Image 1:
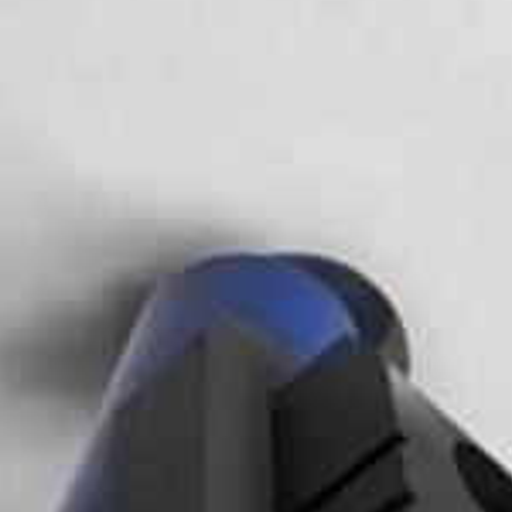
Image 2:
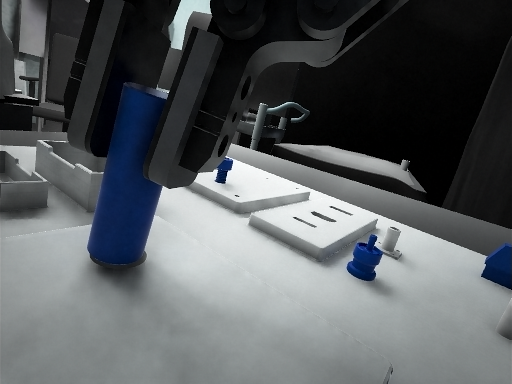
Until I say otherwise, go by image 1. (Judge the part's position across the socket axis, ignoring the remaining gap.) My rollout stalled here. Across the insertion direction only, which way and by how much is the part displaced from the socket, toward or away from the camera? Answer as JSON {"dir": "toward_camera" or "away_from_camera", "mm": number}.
{"dir": "toward_camera", "mm": 1.9}
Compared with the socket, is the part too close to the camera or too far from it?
Too close
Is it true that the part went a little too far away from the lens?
No
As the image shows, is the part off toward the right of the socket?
No
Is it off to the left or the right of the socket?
left
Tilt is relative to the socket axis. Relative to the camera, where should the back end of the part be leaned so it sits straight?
Toward the camera
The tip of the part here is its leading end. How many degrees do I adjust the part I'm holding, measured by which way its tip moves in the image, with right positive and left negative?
-6°
